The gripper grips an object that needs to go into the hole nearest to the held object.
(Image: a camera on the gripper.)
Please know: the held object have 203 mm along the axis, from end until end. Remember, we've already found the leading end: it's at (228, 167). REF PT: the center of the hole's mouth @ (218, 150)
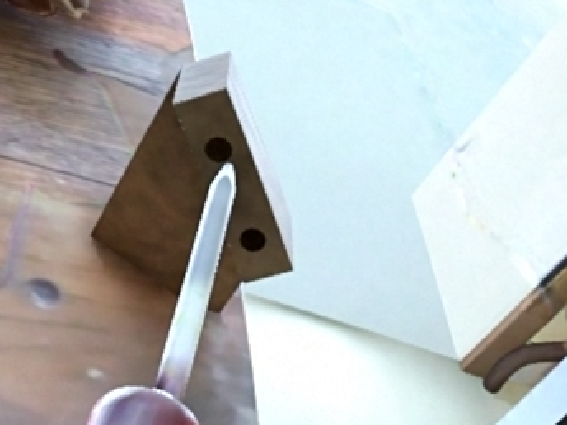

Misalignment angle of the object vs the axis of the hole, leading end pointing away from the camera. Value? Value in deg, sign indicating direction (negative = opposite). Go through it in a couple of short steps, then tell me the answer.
If it were straight, the object would be seen about 20° from end-on
It's seen about 28° from end-on
Its back end leans 28 - 20 = 8° farther from the camera, so its leading end points closer to the camera
=> -8

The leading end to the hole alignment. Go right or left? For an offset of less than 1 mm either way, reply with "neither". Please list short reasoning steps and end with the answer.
Leading end at (228, 167), hole at (218, 150)
Gap along the axis ≈ 4.7 mm
Pushed straight in, it lands at (229, 161)
Its miss has a component of 11.6 px right
Scale that way ≈ 4.1 px/mm
Offset = 11.6 / 4.1 = 2.8 mm
=> left

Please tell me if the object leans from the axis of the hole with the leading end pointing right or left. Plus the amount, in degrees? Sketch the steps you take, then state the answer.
Leading end at (228, 167)
50 mm back along its center line: (195, 276)
If it were straight, that would be at (222, 251)
The difference has a component of 23.9 px left
At about 4.95 px/mm, that's 23.9 / 4.95 = 4.8 mm
Its back end leans asin(4.8 / 50) = 6° that way, so its leading end points right
=> right, 6 deg

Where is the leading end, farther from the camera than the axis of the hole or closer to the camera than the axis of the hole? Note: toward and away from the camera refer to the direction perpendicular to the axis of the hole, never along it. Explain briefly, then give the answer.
Leading end at (228, 167), hole at (218, 150)
Gap along the axis ≈ 4.7 mm
Pushed straight in, it lands at (229, 161)
Its miss has a component of 9.8 px farther from the camera
Scale that way ≈ 3.74 px/mm
Offset = 9.8 / 3.74 = 2.6 mm
=> farther
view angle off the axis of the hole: 19 deg
